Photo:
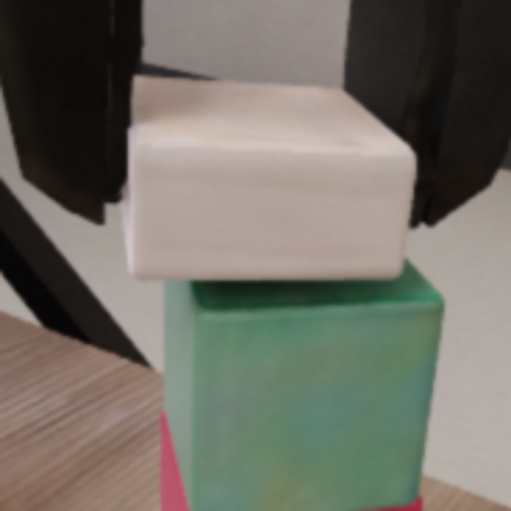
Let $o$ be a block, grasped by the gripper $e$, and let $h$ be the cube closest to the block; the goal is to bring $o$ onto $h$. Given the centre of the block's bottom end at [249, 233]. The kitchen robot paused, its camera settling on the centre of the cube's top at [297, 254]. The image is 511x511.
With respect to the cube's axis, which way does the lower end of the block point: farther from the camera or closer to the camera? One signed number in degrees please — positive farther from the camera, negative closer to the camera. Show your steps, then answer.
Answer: Lower end at [249, 233]
10 mm back along its center line: [254, 153]
If it were straight, that would be at [253, 152]
The difference has a component of 0.1 px closer to the camera
At about 2.33 px/mm, that's 0.1 / 2.33 = 0.0 mm
Its tail end leans asin(0.0 / 10) = 0° that way
So: 0
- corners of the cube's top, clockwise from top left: [160, 214], [370, 213], [454, 300], [197, 311]
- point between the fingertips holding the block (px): [249, 190]
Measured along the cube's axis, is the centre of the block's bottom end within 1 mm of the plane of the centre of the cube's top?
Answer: no
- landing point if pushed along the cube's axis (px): [247, 256]
